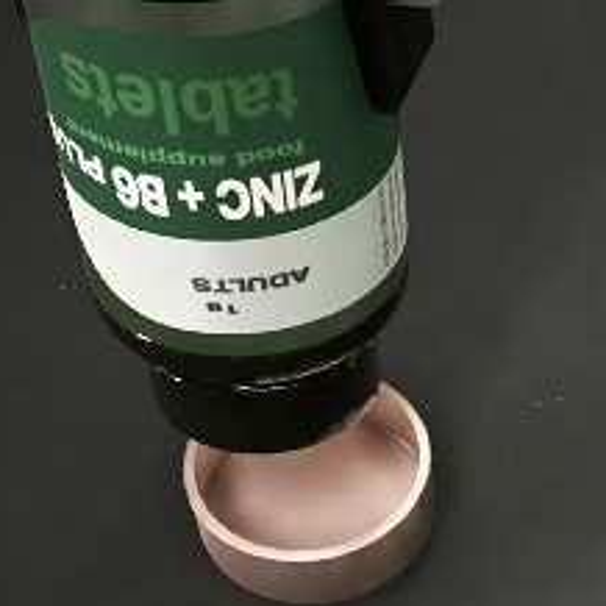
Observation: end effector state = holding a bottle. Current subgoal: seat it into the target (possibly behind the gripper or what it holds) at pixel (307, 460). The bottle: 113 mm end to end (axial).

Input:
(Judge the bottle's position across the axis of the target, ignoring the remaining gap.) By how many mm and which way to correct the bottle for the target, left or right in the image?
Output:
4.8 mm right

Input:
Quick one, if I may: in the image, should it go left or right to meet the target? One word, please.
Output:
right

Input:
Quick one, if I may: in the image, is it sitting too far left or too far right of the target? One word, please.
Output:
left

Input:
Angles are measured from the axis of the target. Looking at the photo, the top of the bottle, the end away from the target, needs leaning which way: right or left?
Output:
left

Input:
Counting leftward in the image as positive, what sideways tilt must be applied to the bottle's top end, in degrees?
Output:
2.3°

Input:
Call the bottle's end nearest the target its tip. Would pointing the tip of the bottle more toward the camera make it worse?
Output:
Yes

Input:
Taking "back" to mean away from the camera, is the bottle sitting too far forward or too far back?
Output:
too far back
